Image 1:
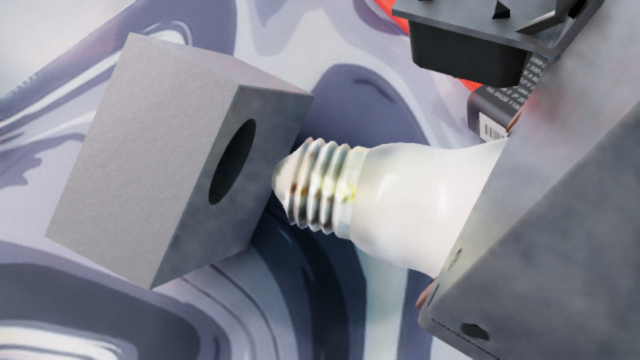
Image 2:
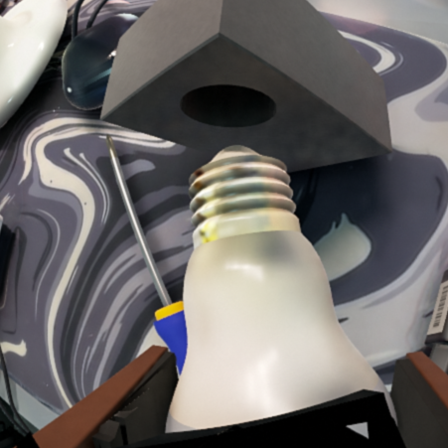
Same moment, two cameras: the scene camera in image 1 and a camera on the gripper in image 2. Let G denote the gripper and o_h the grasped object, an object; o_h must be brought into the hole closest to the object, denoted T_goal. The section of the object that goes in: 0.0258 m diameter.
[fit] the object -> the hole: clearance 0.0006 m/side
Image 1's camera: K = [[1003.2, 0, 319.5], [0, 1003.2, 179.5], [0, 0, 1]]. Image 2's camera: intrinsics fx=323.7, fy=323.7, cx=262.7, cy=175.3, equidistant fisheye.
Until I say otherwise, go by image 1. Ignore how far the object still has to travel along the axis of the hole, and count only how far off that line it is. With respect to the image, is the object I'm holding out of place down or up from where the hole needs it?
up
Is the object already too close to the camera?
No
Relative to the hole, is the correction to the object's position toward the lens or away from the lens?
Toward the lens
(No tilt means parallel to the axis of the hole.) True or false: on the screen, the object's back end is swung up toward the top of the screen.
True
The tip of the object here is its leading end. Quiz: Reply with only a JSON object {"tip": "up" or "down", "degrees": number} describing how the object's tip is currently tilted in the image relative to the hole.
{"tip": "down", "degrees": 13}
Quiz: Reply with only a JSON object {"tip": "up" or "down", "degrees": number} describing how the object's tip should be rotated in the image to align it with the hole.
{"tip": "up", "degrees": 13}
